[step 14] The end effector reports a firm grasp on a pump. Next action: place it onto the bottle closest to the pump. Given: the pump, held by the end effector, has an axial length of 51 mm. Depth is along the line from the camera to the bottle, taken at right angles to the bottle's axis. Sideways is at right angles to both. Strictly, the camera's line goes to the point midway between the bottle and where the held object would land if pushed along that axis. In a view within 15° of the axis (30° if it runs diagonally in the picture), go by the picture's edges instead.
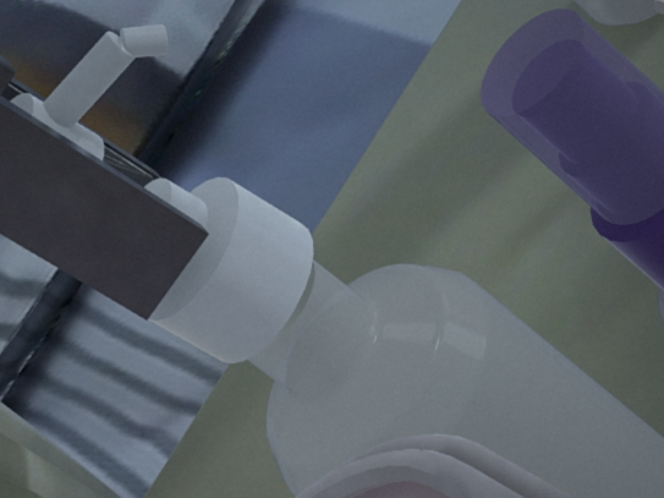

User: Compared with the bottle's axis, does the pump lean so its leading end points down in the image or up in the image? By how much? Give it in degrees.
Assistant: Up, 4°
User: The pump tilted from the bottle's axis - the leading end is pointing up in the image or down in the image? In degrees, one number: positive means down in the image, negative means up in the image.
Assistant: -4
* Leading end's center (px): x=263, y=293
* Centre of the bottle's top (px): x=328, y=347
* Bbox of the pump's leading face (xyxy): [211, 224, 317, 364]
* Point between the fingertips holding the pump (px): x=146, y=240
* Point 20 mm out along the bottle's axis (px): x=242, y=280
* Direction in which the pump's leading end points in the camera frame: [0.75, 0.47, 0.46]
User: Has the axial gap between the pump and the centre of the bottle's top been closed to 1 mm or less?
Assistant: No
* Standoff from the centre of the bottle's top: 15 mm
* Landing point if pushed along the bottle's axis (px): x=330, y=344
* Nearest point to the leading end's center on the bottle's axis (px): x=261, y=296
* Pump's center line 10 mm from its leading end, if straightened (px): x=219, y=259
